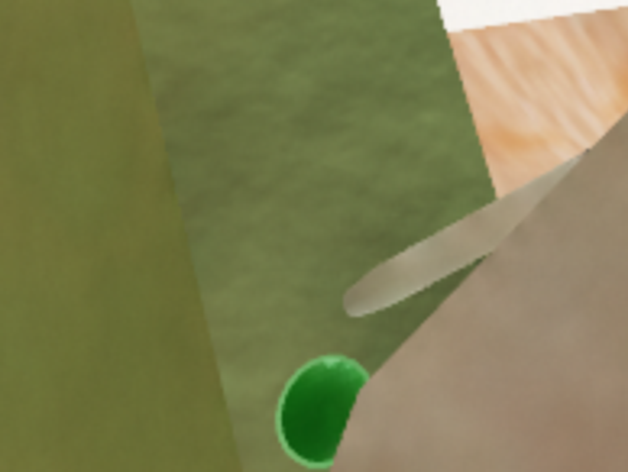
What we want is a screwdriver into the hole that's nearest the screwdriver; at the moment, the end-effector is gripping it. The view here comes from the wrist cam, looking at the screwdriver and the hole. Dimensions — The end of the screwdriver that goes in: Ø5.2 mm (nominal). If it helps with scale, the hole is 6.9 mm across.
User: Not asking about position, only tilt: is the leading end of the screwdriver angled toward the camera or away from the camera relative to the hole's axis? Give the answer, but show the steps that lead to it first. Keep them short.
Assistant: Leading end at (344,307)
20 mm back along its center line: (510,216)
If it were straight, that would be at (502,221)
The difference has a component of 8.6 px away from the camera
At about 12.78 px/mm, that's 8.6 / 12.78 = 0.7 mm
Its back end leans asin(0.7 / 20) = 2° that way, so its leading end points toward the camera
Answer: Toward
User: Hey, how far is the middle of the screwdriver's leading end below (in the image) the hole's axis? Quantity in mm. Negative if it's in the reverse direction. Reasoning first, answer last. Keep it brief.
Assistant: Leading end at (344,307), hole at (327,410)
Gap along the axis ≈ 3.3 mm
Pushed straight in, it lands at (320,320)
Its miss has a component of 83.9 px up in the image
Scale that way ≈ 13.55 px/mm
Offset = 83.9 / 13.55 = 6.2 mm
Answer: -6.2
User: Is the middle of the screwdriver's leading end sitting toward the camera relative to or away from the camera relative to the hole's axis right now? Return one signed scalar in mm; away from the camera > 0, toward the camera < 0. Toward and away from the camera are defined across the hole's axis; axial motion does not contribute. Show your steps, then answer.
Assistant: Leading end at (344,307), hole at (327,410)
Gap along the axis ≈ 3.3 mm
Pushed straight in, it lands at (320,320)
Its miss has a component of 21.0 px away from the camera
Scale that way ≈ 13.83 px/mm
Offset = 21.0 / 13.83 = 1.5 mm
Answer: 1.5
